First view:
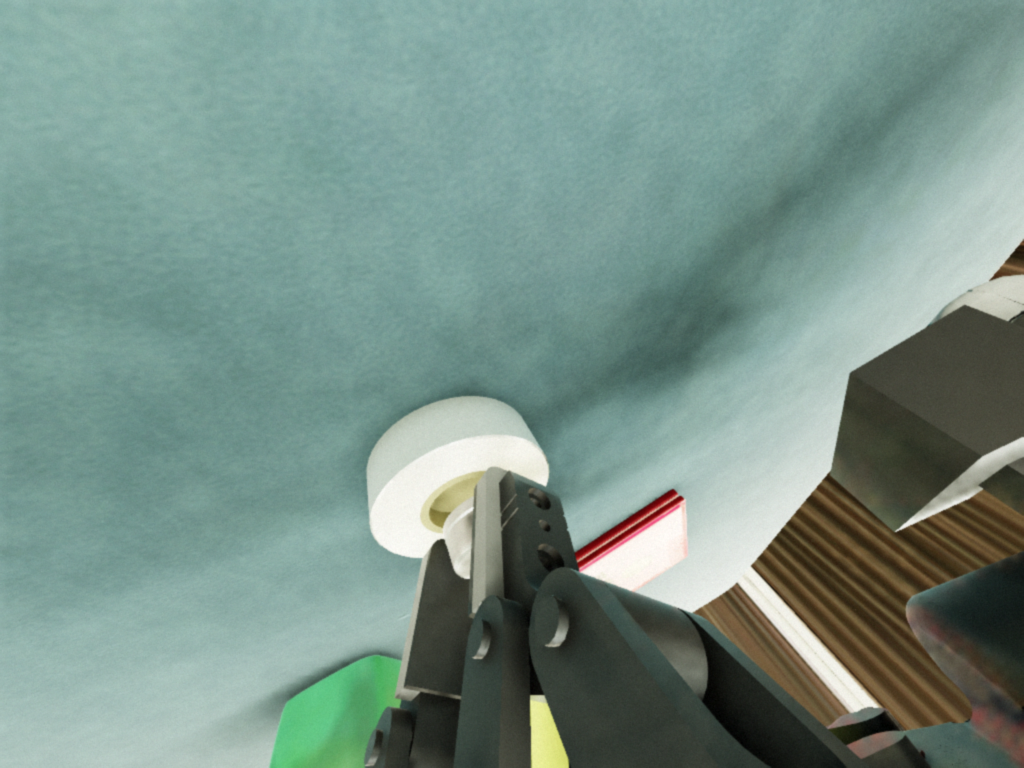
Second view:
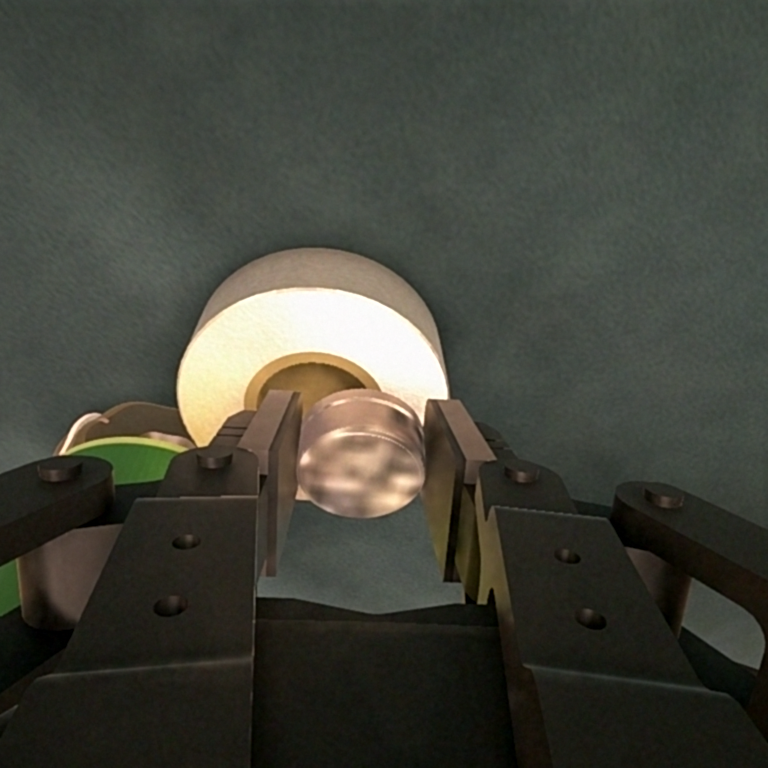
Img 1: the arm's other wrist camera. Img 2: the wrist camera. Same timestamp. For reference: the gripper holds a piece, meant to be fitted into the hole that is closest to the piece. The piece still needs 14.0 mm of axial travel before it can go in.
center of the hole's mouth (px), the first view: (468, 503)
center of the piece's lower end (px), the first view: (486, 516)
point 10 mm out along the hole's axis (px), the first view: (476, 528)
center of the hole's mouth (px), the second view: (315, 410)
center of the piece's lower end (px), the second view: (361, 437)
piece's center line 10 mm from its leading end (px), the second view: (361, 469)
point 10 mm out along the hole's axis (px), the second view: (312, 437)
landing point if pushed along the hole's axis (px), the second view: (361, 399)
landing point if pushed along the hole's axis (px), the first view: (473, 482)

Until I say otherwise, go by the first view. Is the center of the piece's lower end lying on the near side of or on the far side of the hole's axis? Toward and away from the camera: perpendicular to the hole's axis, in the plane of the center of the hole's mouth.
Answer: near side

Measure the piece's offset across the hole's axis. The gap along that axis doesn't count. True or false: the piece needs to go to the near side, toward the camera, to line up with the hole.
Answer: False

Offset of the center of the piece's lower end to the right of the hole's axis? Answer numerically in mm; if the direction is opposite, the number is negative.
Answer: 4.2

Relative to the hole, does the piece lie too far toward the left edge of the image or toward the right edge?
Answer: It lies too far toward the right edge.
